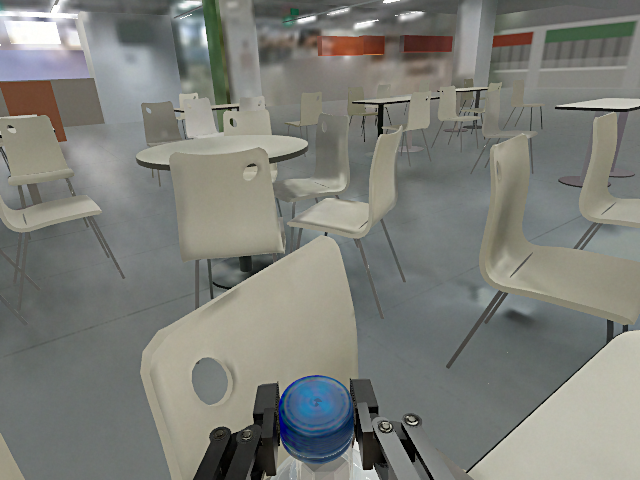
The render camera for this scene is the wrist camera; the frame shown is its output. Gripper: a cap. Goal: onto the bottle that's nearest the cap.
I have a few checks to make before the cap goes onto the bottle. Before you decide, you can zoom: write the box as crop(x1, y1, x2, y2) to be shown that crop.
crop(240, 340, 380, 480)
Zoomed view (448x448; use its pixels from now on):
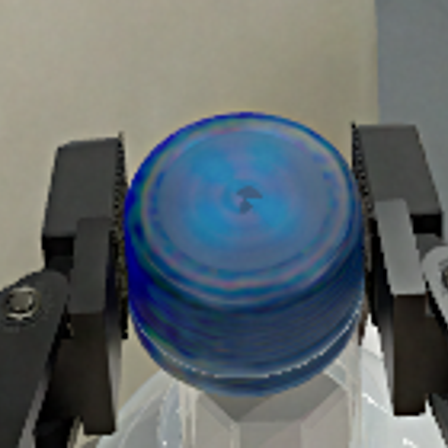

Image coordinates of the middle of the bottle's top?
[269, 346]

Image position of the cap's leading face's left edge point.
[127, 294]

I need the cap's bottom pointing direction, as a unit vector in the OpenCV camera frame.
[0.02, 0.89, 0.45]

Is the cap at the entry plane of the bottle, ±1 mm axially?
no

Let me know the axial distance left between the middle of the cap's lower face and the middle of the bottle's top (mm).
11

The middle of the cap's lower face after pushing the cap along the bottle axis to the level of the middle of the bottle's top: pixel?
[249, 346]

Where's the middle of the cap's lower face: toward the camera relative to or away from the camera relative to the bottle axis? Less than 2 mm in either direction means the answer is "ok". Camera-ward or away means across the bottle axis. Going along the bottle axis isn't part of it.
ok

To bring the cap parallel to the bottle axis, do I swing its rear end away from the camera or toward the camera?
away

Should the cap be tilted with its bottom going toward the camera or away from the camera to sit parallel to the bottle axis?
toward

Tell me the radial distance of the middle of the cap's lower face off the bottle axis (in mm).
3
